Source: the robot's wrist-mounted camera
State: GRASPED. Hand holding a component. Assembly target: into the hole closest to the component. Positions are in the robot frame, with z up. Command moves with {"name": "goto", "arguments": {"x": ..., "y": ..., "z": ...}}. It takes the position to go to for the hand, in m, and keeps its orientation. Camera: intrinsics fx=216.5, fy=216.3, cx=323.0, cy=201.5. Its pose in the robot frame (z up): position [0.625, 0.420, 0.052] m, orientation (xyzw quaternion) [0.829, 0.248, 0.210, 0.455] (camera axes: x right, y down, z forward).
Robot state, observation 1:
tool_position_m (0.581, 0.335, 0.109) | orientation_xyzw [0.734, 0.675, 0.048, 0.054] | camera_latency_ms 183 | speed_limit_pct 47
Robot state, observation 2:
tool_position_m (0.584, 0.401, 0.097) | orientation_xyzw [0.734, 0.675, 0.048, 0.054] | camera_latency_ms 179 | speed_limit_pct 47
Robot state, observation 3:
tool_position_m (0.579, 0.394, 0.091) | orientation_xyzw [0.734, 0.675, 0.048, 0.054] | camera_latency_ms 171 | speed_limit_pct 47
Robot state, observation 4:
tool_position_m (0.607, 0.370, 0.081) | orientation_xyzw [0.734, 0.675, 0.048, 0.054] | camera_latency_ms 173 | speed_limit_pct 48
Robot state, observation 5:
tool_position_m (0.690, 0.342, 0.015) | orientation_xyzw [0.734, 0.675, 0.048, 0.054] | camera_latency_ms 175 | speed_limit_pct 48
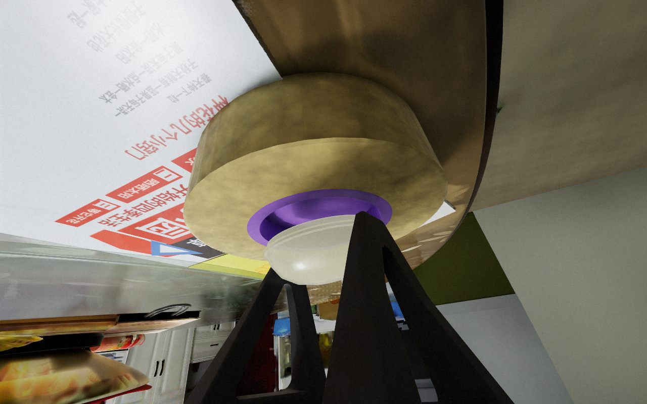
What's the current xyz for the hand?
(0.690, 0.342, 0.015)
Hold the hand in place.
{"name": "goto", "arguments": {"x": 0.690, "y": 0.342, "z": 0.015}}
